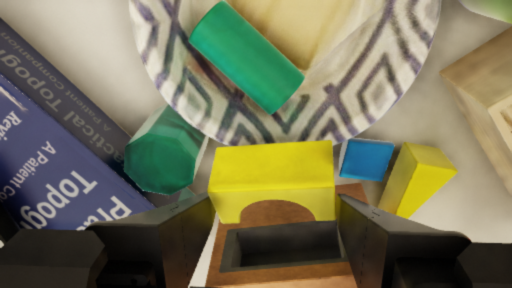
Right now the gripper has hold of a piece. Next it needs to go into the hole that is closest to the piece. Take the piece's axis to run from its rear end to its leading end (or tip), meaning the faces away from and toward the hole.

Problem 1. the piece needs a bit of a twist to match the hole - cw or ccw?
ccw

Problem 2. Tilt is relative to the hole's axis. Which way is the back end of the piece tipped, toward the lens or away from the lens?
Toward the lens

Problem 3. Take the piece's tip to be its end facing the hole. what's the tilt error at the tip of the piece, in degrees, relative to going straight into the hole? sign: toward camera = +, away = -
-21°

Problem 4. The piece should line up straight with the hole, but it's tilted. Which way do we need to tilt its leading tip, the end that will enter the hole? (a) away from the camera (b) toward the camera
b

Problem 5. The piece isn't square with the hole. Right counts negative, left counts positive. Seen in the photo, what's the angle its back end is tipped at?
2°

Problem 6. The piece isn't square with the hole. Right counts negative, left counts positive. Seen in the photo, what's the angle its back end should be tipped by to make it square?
-2°

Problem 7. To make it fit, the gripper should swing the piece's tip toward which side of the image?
Left
